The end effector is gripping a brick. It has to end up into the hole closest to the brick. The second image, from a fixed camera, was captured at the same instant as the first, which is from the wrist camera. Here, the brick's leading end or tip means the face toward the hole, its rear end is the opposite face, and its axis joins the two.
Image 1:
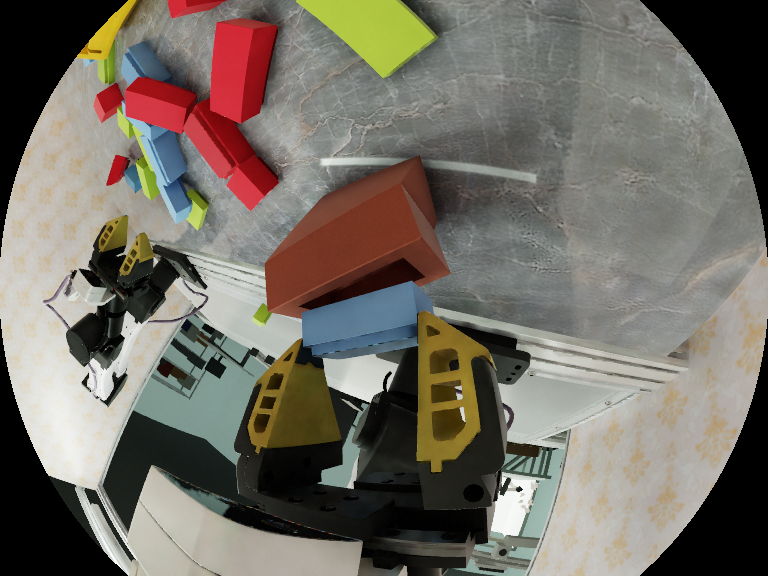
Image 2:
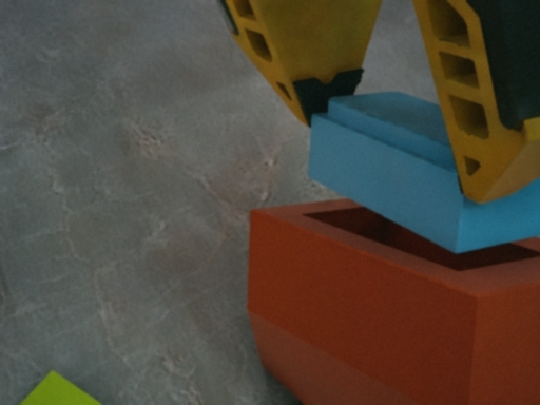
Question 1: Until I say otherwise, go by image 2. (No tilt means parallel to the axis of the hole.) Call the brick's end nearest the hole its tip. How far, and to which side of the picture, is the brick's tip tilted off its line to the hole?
2° to the left
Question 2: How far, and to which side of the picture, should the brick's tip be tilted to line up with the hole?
2° to the right
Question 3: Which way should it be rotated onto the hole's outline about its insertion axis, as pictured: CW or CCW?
CCW
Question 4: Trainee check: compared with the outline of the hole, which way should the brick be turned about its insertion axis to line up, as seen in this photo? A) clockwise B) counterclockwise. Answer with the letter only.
B
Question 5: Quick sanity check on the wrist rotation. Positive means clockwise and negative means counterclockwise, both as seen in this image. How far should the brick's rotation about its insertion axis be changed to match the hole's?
-2°
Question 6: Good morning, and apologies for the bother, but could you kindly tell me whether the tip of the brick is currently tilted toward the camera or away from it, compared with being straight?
Away
